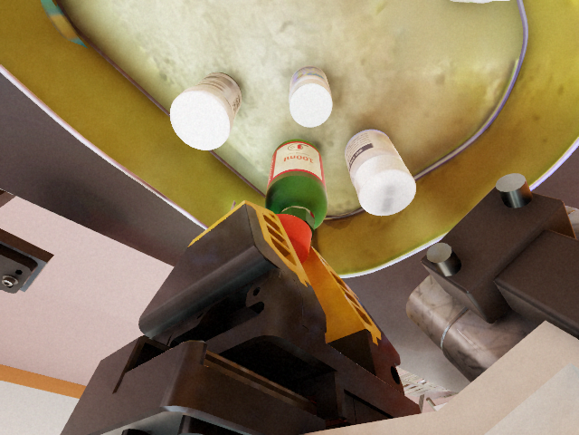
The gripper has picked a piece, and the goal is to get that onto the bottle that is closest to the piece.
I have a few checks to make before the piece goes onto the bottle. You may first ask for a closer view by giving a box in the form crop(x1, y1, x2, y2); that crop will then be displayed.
crop(240, 160, 350, 270)
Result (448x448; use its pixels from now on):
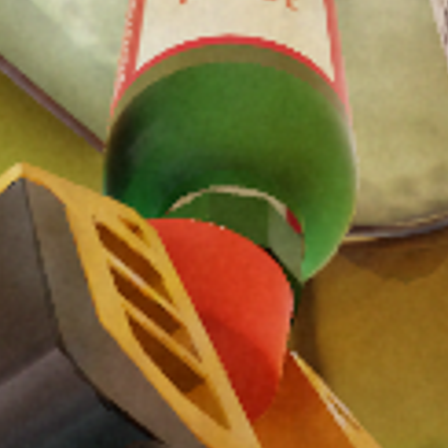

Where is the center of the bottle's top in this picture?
(224, 299)

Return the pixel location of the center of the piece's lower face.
(191, 289)

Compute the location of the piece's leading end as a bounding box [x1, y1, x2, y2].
[91, 215, 292, 354]

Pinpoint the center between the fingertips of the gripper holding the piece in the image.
(180, 308)

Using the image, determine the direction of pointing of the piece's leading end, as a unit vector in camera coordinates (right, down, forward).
[0.19, -0.71, 0.68]

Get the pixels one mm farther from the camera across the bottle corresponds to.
5.4

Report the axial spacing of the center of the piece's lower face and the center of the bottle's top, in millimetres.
4.8

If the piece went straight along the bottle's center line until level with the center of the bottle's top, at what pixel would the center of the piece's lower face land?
(192, 265)

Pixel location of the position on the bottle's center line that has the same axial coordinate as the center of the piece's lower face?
(223, 323)

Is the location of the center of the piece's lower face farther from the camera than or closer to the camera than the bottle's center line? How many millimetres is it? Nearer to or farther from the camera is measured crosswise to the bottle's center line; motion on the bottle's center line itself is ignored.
6.0 mm closer

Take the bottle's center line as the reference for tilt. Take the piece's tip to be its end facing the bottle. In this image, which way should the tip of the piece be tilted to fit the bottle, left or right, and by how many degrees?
Left, 9 degrees

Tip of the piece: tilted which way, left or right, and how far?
9° to the right

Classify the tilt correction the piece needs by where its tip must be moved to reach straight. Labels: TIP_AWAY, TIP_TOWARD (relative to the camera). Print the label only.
TIP_AWAY

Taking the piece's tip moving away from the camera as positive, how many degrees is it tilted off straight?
-8°

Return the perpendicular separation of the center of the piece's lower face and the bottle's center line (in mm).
7.5
